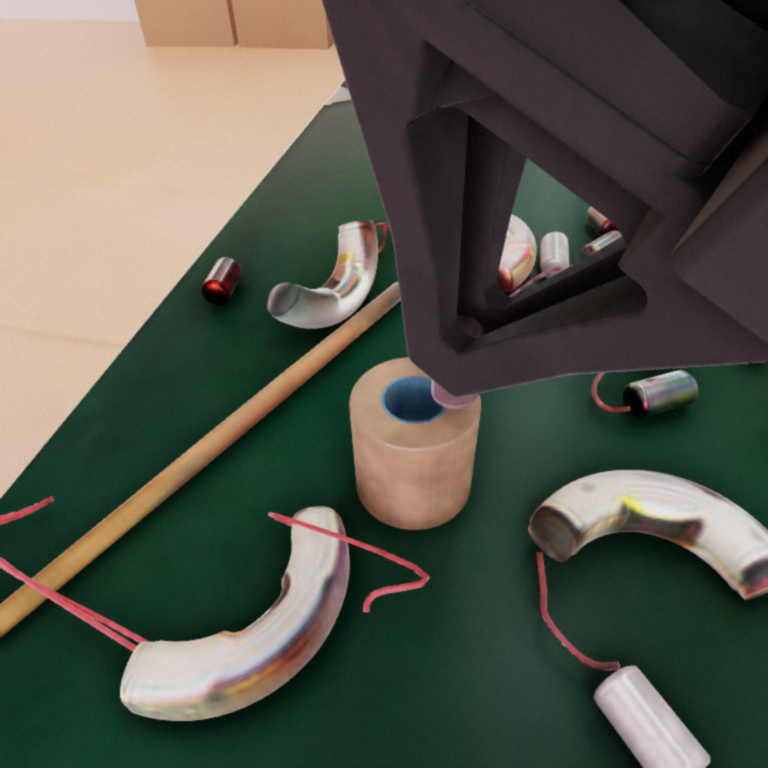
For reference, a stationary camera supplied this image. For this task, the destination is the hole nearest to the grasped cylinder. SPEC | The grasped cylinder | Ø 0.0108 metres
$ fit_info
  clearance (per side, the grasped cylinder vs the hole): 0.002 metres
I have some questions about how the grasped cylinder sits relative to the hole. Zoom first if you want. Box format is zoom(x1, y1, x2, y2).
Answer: zoom(340, 320, 550, 530)
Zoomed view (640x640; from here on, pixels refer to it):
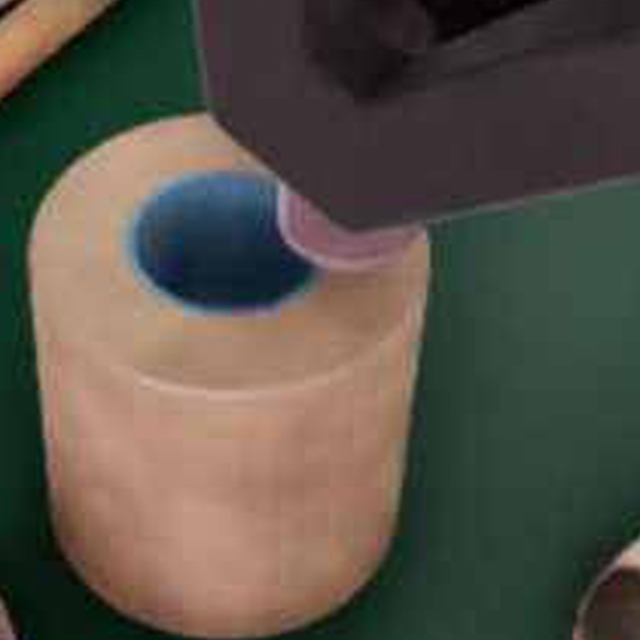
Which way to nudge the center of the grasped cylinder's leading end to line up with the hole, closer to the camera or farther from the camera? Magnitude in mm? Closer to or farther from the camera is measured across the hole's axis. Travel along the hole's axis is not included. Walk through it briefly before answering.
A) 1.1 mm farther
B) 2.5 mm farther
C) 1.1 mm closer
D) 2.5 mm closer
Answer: Bottom at (349, 227), hole at (227, 240)
Gap along the axis ≈ 4.4 mm
Pushed straight in, it lands at (346, 268)
Its miss has a component of 22.2 px closer to the camera
Scale that way ≈ 9.05 px/mm
Offset = 22.2 / 9.05 = 2.5 mm
Answer: B
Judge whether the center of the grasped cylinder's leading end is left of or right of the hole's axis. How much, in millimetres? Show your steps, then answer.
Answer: Bottom at (349, 227), hole at (227, 240)
Gap along the axis ≈ 4.4 mm
Pushed straight in, it lands at (346, 268)
Its miss has a component of 119.4 px right
Scale that way ≈ 12.87 px/mm
Offset = 119.4 / 12.87 = 9.3 mm
Answer: 9.3 mm right
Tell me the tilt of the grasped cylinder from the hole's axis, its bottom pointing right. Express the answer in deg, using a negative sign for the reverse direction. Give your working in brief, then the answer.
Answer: Bottom at (349, 227)
10 mm back along its center line: (354, 126)
If it were straight, that would be at (358, 127)
The difference has a component of 3.2 px left
At about 14.04 px/mm, that's 3.2 / 14.04 = 0.2 mm
Its top leans asin(0.2 / 10) = 1° that way, so its bottom points right
Answer: 1
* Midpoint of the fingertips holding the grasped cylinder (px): (335, 118)
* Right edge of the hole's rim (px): (323, 245)
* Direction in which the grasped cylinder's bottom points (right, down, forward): [0.04, 0.74, 0.67]
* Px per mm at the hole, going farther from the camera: 8.9
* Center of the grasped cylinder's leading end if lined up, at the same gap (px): (228, 199)
